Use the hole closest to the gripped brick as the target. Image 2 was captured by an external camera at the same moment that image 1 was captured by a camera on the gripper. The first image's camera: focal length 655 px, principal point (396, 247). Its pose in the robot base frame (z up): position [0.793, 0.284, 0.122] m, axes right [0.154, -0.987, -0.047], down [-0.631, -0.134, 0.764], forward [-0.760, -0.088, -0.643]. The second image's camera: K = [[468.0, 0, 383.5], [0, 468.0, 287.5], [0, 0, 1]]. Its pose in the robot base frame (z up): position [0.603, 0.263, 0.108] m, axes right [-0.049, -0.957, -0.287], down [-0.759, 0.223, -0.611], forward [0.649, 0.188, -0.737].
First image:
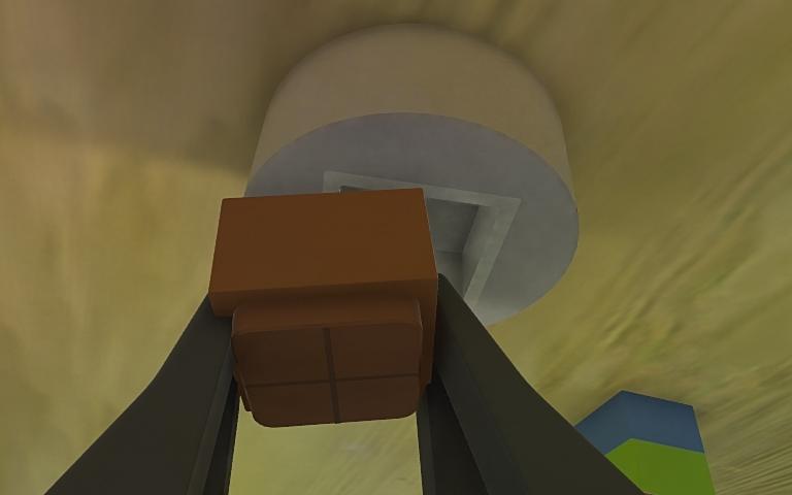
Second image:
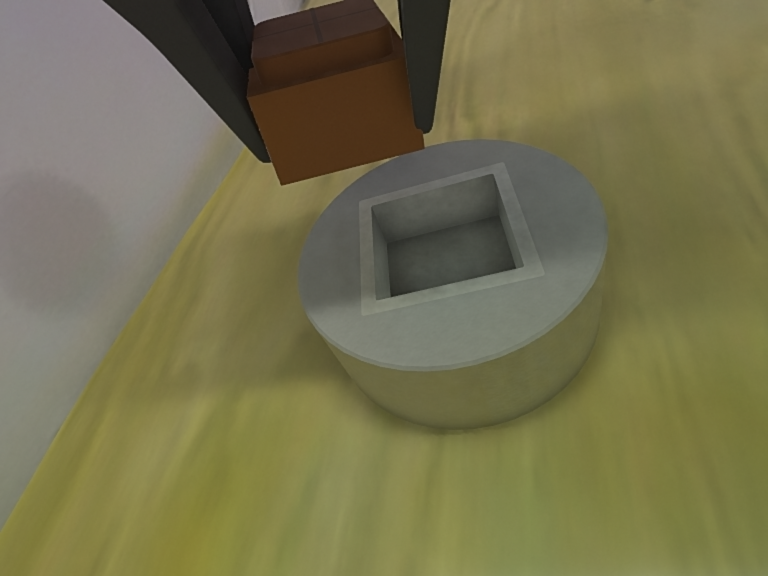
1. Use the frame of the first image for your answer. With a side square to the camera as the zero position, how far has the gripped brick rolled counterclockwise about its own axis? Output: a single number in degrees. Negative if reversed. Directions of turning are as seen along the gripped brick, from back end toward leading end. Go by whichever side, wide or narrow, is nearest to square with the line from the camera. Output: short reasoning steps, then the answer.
Across its leading end, its midline runs from (238, 266) to (420, 256)
Square to the camera, that would run from (237, 263) to (420, 259)
So it's rolled about 3° counterclockwise
Final answer: 3
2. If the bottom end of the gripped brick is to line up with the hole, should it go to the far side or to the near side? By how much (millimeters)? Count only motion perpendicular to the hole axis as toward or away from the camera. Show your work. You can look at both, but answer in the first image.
The first image: leading end at (330, 261), hole at (407, 248)
The second image: leading end at (344, 134), hole at (438, 232)
Let g be the gap along the axis, d the offset away from the first image's camera, and s the offset to the right in the first image
s ≈ -14.8 mm
In the first image it looks 3.0 mm out along the axis: 0.77 g + 0.64 d + 0.04 s = 3.0
In the second image it looks 28.5 mm out along the axis: 0.72 g - 0.69 d = 28.5
Solving: g = 20.9 mm, d = -19.5 mm
Final answer: 19.5 mm to the far side
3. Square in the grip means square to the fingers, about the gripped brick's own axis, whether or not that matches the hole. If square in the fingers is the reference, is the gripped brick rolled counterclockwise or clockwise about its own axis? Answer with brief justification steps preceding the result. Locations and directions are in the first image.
Across its leading end, its midline runs from (238, 266) to (420, 256)
Square in the fingers, that would run from (237, 257) to (419, 265)
So it's rolled about 9° counterclockwise
Final answer: counterclockwise
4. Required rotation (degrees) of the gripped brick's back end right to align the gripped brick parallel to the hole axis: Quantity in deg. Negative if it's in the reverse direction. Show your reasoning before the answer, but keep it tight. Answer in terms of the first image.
Leading end at (330, 261)
20 mm back along its center line: (332, 356)
If it were straight, that would be at (316, 361)
The difference has a component of 16.0 px right
At about 6.47 px/mm, that's 16.0 / 6.47 = 2.5 mm
Its back end leans asin(2.5 / 20) = 7° that way, so its leading end points left
Final answer: -7
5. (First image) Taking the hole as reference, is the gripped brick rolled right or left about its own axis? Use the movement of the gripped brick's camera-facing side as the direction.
left
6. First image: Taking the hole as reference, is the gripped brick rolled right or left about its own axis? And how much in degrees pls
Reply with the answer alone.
9 degrees left
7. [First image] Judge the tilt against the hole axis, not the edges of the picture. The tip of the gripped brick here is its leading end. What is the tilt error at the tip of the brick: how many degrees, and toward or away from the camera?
5° away from the camera
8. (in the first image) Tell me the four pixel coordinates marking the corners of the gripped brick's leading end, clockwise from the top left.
(221, 198), (423, 187), (418, 312), (252, 322)
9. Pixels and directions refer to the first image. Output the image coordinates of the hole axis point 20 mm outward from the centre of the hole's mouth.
(404, 324)
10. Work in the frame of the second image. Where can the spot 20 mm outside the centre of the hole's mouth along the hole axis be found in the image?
(418, 165)
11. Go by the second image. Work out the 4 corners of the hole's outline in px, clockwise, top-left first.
(371, 206), (493, 173), (524, 266), (375, 300)
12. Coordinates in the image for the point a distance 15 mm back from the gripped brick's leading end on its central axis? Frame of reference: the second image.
(327, 70)
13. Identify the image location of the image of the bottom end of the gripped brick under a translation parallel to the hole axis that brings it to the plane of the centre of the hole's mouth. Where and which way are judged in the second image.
(371, 201)
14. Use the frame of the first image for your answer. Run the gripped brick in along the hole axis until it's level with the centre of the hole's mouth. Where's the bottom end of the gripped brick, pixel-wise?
(342, 178)
